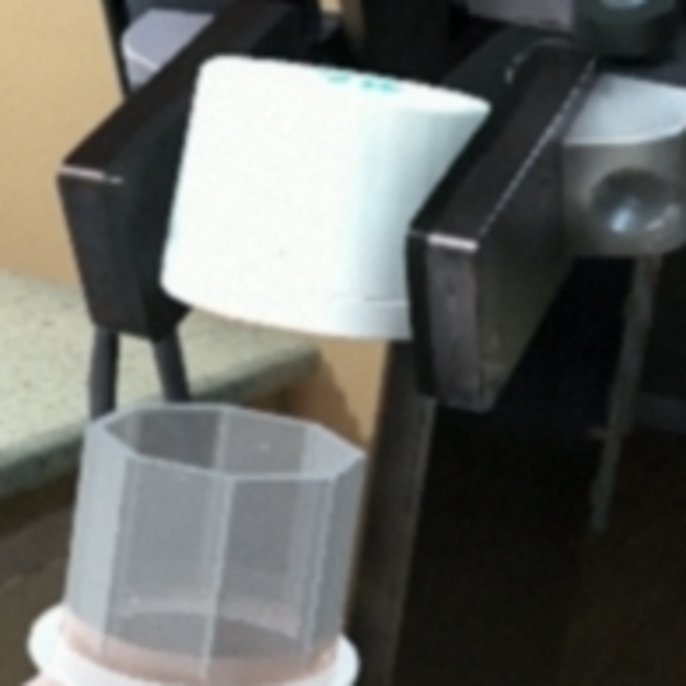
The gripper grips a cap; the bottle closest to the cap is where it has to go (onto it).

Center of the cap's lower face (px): (320, 304)
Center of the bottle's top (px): (228, 439)
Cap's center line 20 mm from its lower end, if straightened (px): (348, 114)
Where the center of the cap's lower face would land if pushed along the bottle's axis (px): (303, 419)
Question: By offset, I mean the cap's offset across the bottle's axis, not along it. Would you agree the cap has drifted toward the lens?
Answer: No
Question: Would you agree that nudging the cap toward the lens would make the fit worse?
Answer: No
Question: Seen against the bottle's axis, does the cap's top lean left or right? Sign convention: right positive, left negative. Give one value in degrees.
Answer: 0
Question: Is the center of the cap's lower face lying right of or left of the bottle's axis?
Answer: Right
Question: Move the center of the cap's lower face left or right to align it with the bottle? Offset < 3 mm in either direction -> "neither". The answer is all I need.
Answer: Left
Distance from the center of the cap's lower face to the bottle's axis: 13.7 mm
